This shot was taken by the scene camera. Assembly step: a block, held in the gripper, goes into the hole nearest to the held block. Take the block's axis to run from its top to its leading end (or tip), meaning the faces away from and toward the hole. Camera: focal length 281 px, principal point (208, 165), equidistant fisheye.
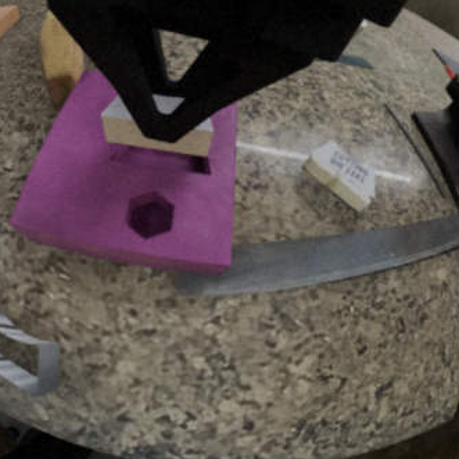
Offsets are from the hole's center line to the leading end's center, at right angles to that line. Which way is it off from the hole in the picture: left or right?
Left
